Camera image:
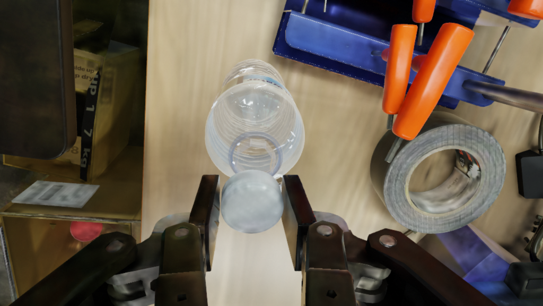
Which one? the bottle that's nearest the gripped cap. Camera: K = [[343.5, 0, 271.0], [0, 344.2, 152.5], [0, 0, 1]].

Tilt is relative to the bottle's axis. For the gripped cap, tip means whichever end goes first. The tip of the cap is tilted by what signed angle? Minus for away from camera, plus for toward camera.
+8°
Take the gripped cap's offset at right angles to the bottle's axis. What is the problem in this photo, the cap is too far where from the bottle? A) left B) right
A
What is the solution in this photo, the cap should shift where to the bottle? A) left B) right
B
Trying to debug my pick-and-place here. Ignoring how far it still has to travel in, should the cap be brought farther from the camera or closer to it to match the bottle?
Closer
